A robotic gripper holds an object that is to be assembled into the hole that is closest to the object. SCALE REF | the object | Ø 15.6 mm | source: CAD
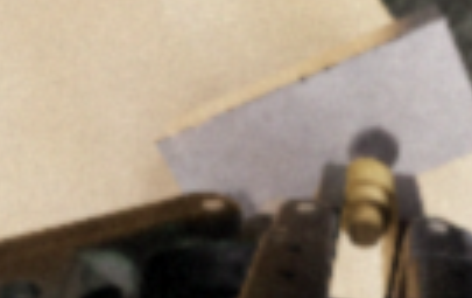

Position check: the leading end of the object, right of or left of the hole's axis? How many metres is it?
Left, 0.0025 m

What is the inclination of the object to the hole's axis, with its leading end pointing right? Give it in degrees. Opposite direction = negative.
1

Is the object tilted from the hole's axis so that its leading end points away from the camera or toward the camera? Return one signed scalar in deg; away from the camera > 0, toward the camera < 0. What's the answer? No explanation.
-5

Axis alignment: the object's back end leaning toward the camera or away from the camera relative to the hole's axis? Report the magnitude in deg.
Away, 5 degrees
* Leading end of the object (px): (365, 182)
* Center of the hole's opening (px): (373, 151)
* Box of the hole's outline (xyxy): [347, 126, 399, 175]
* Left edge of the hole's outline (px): (346, 152)
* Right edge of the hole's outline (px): (400, 151)
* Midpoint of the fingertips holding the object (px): (365, 202)
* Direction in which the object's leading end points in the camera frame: [0.04, -0.40, 0.92]

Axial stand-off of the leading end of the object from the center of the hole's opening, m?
Hard to tell at this size: roughly 0.0140 to 0.0350 m. A closer look would settle it.
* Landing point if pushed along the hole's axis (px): (365, 153)
